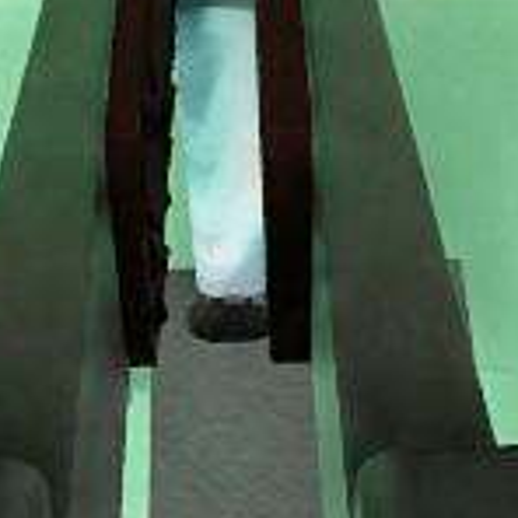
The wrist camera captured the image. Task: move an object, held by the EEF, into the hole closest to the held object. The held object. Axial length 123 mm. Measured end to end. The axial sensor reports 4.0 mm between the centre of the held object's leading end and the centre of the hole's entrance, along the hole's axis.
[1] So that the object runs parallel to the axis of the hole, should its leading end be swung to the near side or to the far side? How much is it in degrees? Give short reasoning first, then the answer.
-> If it were straight, the object would be seen about 30° from end-on
It's seen about 30° from end-on
Its tail end leans 30 - 30 = 0°
Final answer: 0°
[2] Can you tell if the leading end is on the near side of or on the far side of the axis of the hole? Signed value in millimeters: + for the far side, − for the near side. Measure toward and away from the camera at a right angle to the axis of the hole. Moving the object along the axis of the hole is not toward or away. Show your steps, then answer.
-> Leading end at [232, 283], hole at [232, 317]
Gap along the axis ≈ 4.0 mm
Pushed straight in, it lands at [234, 299]
Its miss has a component of 18.4 px to the far side
Scale that way ≈ 6.92 px/mm
Offset = 18.4 / 6.92 = 2.7 mm
Final answer: 2.7
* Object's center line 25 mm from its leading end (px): [226, 172]
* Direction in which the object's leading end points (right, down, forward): [0.05, 0.60, 0.80]
